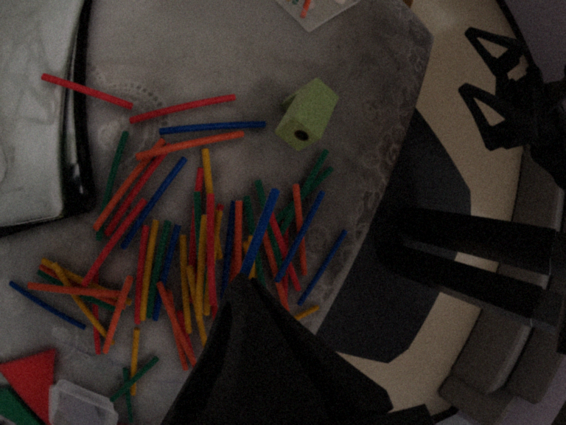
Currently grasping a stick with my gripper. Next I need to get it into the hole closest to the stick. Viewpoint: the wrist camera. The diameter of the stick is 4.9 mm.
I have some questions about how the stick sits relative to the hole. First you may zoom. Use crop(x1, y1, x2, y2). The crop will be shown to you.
crop(190, 80, 370, 260)
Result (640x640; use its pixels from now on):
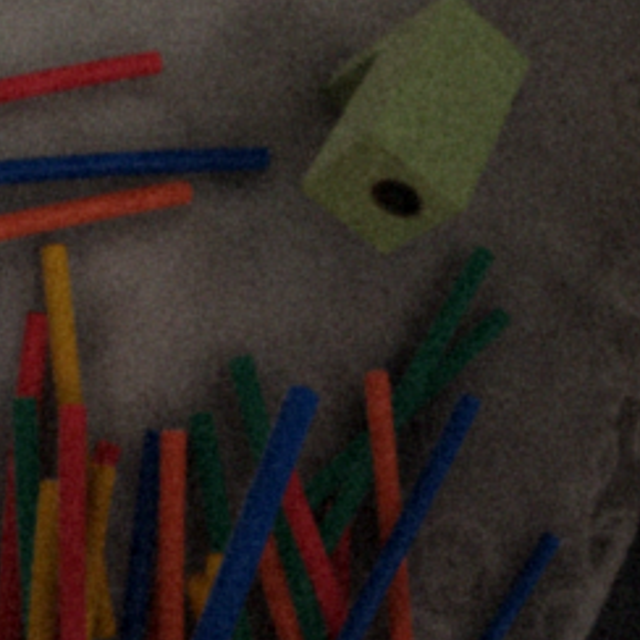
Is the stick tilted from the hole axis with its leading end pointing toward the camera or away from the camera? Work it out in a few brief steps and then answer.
If it were straight, the stick would be seen about 65° from end-on
It's seen about 68° from end-on
Its rear end leans 68 - 65 = 3° away from the camera, so its leading end points toward the camera
Answer: Toward
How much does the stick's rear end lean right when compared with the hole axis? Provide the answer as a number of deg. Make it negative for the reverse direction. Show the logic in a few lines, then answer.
Leading end at [304, 391]
30 mm back along its center line: [231, 585]
If it were straight, that would be at [215, 576]
The difference has a component of 17.9 px right
At about 7.45 px/mm, that's 17.9 / 7.45 = 2.4 mm
Its rear end leans asin(2.4 / 30) = 5° that way, so its leading end points left
Answer: 5
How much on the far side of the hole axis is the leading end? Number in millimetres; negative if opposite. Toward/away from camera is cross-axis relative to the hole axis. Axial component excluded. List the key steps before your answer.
Leading end at [304, 391], hole at [396, 198]
Gap along the axis ≈ 31.5 mm
Pushed straight in, it lands at [382, 232]
Its miss has a component of 36.2 px away from the camera
Scale that way ≈ 3.82 px/mm
Offset = 36.2 / 3.82 = 9.5 mm
Answer: 9.5
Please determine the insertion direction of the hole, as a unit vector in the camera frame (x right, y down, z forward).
[0.39, -0.85, 0.36]
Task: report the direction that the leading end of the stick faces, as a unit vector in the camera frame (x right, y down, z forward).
[0.32, -0.89, 0.31]
